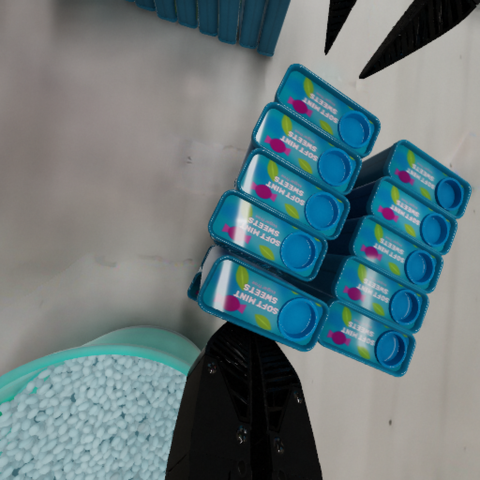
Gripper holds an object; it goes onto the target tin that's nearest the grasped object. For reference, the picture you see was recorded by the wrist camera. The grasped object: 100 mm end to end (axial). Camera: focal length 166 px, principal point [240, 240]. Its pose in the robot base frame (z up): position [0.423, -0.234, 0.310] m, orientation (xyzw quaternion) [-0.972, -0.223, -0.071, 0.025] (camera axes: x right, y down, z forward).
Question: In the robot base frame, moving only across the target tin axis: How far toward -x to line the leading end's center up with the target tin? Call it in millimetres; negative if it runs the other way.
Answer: 2.2
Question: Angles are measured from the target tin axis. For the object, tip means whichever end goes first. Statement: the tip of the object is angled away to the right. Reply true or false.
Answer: false
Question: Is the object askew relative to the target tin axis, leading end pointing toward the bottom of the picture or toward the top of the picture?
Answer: up
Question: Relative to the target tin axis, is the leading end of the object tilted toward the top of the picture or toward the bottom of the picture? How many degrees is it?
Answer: up, 3 degrees
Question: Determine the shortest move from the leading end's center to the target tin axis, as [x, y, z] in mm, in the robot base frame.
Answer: [-2.2, -1.2, 0.0]
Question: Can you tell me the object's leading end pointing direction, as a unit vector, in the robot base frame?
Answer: [-0.06, 0.02, -1.00]
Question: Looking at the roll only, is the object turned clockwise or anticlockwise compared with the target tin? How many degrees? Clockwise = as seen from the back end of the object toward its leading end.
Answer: clockwise, 1 degree
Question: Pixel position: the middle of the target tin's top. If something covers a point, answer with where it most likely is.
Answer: [235, 270]
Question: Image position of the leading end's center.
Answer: [238, 271]
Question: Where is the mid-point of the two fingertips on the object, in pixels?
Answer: [244, 313]
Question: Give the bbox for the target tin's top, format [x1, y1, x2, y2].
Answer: [198, 242, 270, 296]
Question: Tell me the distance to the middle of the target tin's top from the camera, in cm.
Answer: 21.2 cm
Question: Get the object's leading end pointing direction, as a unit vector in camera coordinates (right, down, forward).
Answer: [-0.19, -0.03, 0.98]
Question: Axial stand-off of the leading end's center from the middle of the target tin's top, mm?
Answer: Unclear from nearly end-on: probably 8 to 30 mm. A side view would settle it.
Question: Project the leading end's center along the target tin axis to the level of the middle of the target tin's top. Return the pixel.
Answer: [237, 270]
